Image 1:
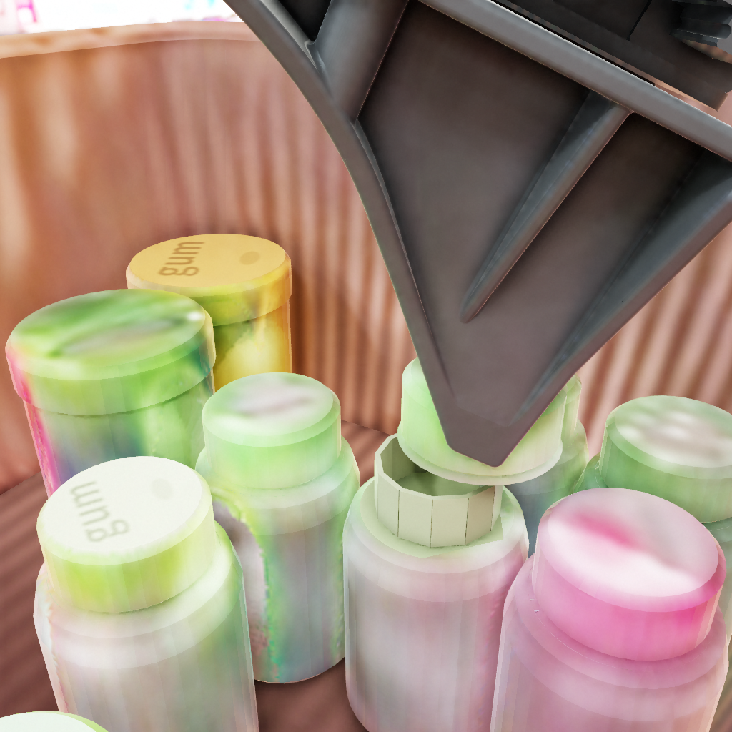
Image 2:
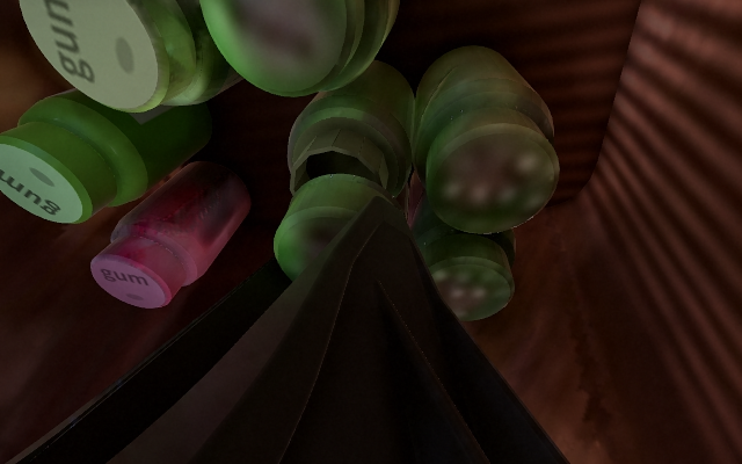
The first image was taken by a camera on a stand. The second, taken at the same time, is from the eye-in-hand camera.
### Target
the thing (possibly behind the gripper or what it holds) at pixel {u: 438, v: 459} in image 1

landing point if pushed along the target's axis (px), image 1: (476, 463)
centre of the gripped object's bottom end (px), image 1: (478, 436)
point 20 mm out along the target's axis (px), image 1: (442, 389)
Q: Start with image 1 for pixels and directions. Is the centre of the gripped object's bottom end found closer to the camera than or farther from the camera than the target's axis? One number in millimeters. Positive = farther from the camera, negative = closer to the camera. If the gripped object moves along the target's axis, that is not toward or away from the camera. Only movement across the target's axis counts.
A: -0.3
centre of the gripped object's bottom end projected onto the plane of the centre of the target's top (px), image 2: (351, 212)
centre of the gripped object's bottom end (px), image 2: (347, 227)
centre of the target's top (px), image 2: (336, 192)
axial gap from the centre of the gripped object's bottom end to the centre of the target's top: 8.0 mm
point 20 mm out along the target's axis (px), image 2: (321, 229)
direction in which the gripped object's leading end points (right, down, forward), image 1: [0.00, 0.88, 0.47]
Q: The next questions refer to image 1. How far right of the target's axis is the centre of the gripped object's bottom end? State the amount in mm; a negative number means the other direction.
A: +9.2
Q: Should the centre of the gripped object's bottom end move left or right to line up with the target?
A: left
